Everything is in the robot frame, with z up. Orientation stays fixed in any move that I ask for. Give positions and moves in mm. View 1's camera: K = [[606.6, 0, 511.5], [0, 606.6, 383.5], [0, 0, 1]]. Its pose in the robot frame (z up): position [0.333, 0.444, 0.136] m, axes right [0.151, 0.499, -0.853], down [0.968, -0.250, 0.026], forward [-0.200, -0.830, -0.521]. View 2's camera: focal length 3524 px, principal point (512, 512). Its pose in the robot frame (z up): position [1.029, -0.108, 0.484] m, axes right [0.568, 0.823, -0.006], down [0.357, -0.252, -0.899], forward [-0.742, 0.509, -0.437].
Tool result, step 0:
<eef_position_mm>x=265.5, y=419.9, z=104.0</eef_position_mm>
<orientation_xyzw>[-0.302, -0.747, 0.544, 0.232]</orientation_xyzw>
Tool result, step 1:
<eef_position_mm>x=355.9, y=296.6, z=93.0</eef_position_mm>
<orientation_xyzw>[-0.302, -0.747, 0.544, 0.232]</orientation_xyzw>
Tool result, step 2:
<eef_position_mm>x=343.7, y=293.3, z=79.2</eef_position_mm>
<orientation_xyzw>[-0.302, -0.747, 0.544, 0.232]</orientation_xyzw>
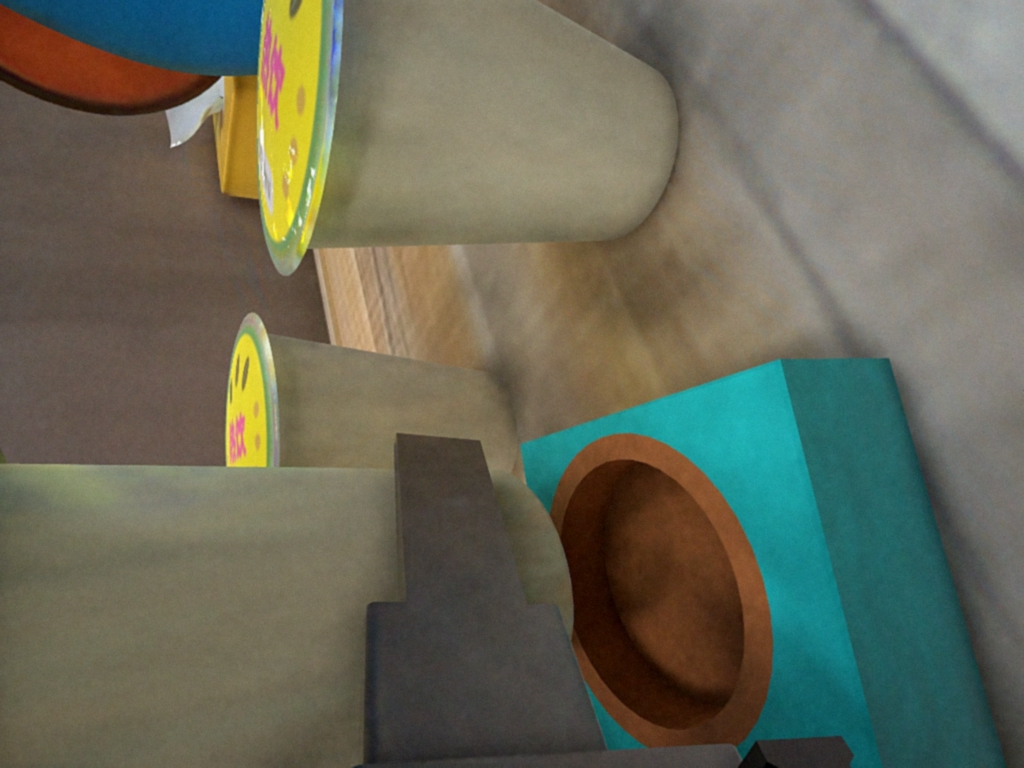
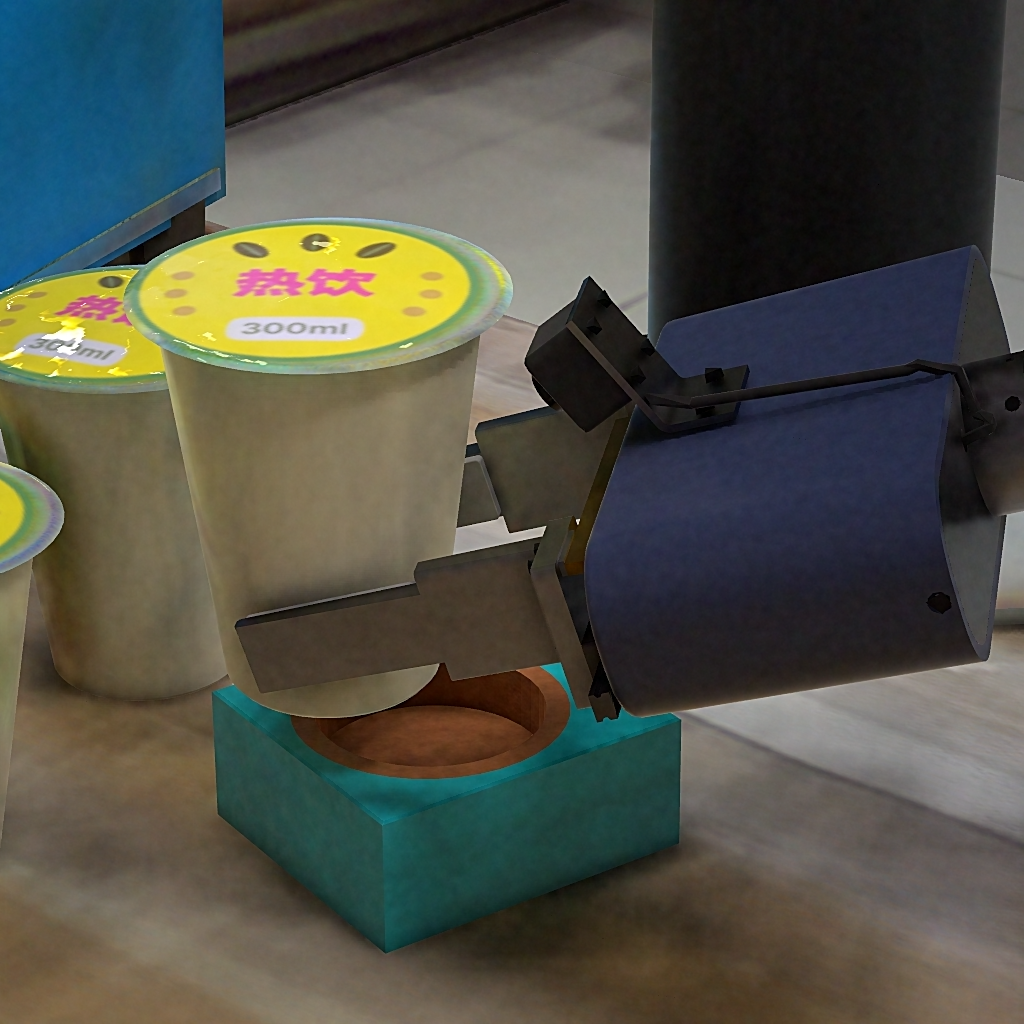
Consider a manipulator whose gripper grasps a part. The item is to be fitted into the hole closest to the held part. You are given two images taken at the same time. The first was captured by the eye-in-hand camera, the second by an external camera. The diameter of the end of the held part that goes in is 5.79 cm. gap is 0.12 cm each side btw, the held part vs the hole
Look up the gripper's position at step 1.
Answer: x=355.9, y=296.6, z=93.0
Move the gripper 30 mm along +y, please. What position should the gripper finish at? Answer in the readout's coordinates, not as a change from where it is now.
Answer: x=343.7, y=323.3, z=79.2
